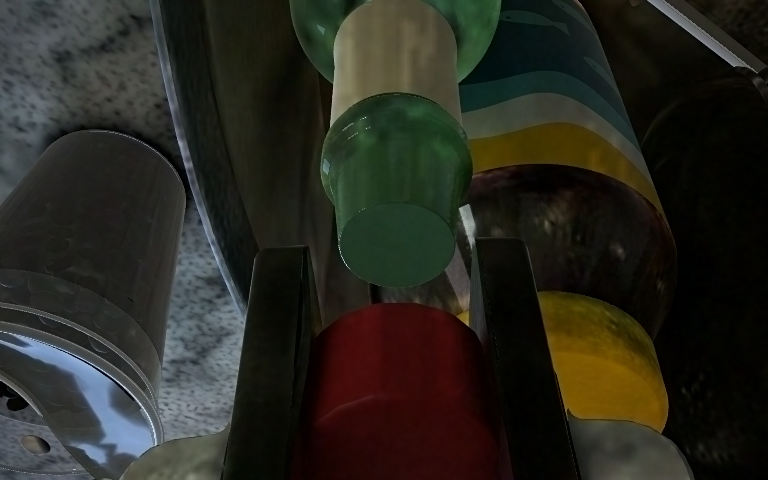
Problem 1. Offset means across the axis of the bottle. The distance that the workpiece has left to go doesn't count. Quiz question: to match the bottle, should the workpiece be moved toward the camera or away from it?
Away from it
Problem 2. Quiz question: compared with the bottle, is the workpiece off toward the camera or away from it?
Toward it
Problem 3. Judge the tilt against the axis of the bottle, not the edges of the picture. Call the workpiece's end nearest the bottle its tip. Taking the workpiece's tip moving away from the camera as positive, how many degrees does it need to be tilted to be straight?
-4°
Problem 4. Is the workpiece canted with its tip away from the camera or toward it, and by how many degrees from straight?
Tip away from the camera, 4°
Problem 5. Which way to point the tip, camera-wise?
Toward the camera.
